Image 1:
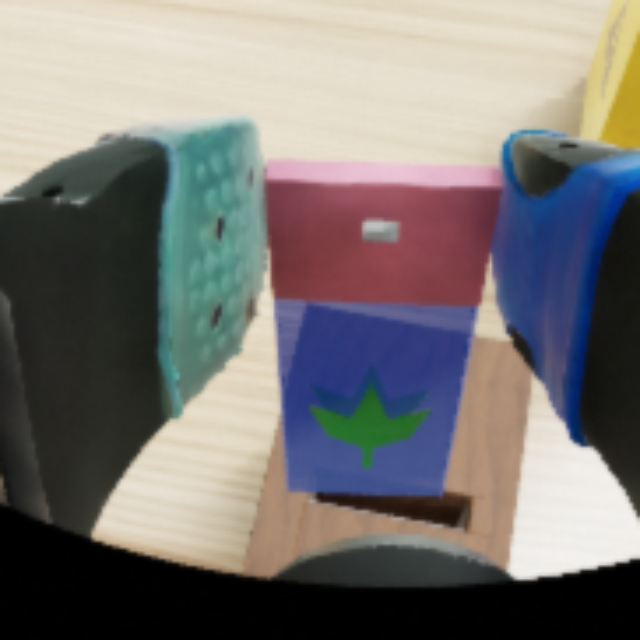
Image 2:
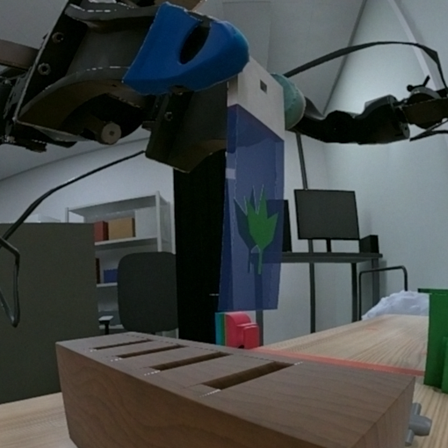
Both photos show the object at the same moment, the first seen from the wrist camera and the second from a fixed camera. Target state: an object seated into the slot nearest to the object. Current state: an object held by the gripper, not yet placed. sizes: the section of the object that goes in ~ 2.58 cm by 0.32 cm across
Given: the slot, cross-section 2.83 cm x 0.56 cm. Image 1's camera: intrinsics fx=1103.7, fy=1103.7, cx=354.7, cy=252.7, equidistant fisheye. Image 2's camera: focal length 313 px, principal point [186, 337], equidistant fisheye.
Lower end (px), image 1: [365, 486]
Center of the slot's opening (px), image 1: [390, 499]
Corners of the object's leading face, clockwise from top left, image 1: [287, 474], [442, 479], [443, 497], [286, 492]
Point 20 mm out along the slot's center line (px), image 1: [400, 458]
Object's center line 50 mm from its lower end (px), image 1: [375, 310]
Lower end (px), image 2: [251, 310]
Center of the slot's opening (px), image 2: [252, 373]
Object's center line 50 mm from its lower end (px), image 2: [259, 136]
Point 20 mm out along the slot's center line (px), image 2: [251, 295]
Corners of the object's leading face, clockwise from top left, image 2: [217, 310], [268, 308], [278, 309], [228, 312]
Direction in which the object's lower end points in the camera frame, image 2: [-0.06, 0.98, 0.19]
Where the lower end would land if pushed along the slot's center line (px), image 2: [252, 367]
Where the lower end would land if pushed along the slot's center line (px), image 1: [359, 516]

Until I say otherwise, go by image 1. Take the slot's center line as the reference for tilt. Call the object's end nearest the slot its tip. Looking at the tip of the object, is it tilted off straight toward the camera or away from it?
Toward

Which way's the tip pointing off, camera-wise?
Toward the camera.

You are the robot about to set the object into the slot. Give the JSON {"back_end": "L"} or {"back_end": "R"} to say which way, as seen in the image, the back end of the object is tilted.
{"back_end": "L"}

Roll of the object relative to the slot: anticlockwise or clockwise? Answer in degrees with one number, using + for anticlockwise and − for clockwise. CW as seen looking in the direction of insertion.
9

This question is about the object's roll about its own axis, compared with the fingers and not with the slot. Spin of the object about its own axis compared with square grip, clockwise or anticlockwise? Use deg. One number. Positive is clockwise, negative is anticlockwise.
0

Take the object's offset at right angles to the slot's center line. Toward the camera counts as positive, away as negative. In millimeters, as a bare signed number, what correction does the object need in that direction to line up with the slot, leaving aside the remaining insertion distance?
-4.5

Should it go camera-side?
No.
